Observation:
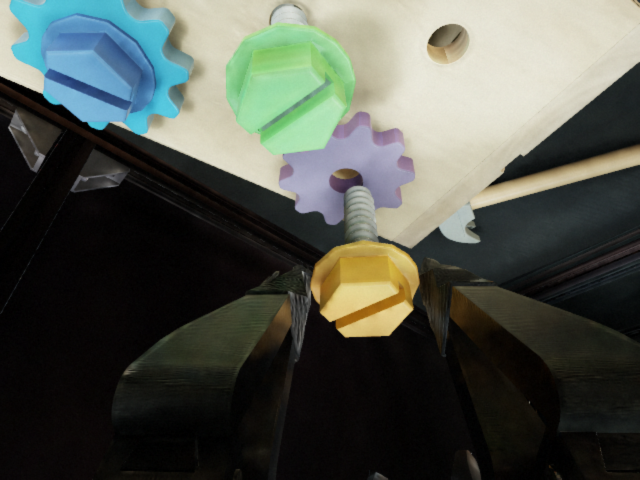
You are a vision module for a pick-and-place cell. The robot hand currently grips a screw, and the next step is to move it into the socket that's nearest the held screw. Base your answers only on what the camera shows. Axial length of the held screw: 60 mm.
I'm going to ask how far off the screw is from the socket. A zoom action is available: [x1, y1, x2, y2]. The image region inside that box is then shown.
[250, 120, 440, 310]
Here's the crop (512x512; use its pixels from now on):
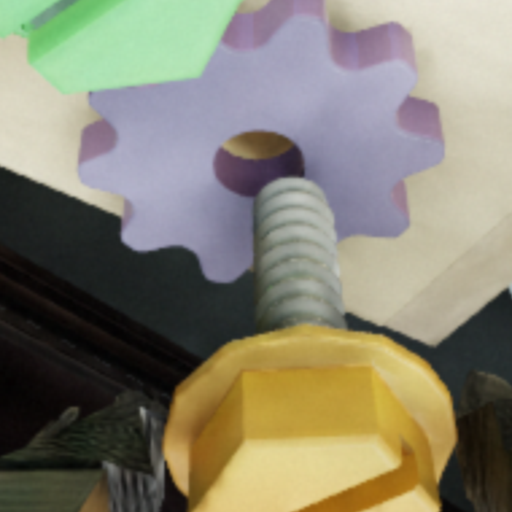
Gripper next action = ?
Tilt the screw's back end 11° away from the camera, pivoting on its leading end. Shift the screw 4.4 mm left and 3.6 mm towards the camera. Then push it straight in.
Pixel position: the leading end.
[289, 205]
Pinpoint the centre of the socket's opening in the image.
[258, 165]
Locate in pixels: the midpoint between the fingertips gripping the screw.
[304, 402]
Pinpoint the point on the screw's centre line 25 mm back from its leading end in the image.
[296, 313]
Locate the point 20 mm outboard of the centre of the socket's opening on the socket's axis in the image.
[260, 266]
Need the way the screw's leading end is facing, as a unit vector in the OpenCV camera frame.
[0.03, -0.64, 0.77]
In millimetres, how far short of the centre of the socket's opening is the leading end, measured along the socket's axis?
4.9 mm
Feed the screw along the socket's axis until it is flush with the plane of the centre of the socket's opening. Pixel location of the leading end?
[288, 182]
